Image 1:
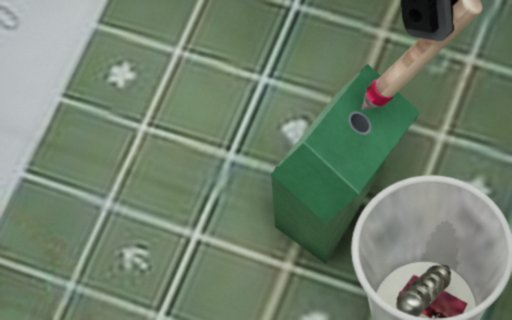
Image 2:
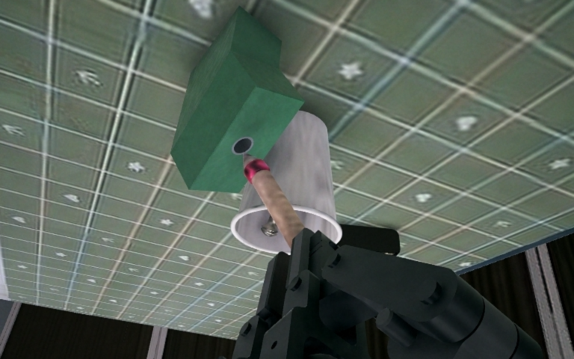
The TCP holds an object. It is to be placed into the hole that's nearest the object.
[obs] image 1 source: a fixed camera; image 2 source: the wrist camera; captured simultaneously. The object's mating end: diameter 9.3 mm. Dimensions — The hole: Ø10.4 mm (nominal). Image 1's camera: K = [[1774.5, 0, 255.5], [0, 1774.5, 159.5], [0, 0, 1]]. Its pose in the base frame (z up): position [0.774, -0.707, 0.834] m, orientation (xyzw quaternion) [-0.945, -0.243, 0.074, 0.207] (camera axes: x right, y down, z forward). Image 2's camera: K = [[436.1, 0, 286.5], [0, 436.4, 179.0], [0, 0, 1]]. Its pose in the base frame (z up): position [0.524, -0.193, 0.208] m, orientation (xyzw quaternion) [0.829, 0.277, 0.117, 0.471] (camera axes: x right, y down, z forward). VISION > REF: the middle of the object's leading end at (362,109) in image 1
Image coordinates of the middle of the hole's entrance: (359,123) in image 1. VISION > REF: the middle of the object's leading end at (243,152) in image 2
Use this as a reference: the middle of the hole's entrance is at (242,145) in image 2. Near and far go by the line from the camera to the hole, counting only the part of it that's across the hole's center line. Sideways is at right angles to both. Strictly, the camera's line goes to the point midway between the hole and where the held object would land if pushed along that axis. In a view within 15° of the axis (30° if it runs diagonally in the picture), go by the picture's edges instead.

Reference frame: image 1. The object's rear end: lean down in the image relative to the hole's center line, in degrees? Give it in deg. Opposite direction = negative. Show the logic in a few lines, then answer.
Leading end at (362,109)
50 mm back along its center line: (420,53)
If it were straight, that would be at (421,54)
The difference has a component of 0.8 px up in the image
At about 2.19 px/mm, that's 0.8 / 2.19 = 0.4 mm
Its rear end leans asin(0.4 / 50) = 0° that way
Answer: 0

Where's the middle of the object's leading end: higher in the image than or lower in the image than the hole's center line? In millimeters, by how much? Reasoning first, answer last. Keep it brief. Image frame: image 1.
Leading end at (362,109), hole at (359,123)
Gap along the axis ≈ 7.0 mm
Pushed straight in, it lands at (354,116)
Its miss has a component of 8.3 px up in the image
Scale that way ≈ 2.09 px/mm
Offset = 8.3 / 2.09 = 4.0 mm
Answer: Higher, 4.0 mm

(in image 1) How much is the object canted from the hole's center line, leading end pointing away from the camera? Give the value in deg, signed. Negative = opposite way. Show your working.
If it were straight, the object would be seen about 47° from end-on
It's seen about 47° from end-on
Its rear end leans 47 - 47 = 0°
Answer: 0
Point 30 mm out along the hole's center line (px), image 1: (394,91)
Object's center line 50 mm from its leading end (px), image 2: (289,225)
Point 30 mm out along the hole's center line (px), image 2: (268,185)
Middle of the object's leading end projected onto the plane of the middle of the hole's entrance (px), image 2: (238,143)

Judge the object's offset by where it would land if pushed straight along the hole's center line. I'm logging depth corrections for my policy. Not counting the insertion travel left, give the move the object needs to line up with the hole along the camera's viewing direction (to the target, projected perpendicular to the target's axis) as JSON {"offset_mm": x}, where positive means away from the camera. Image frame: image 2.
{"offset_mm": 3.7}
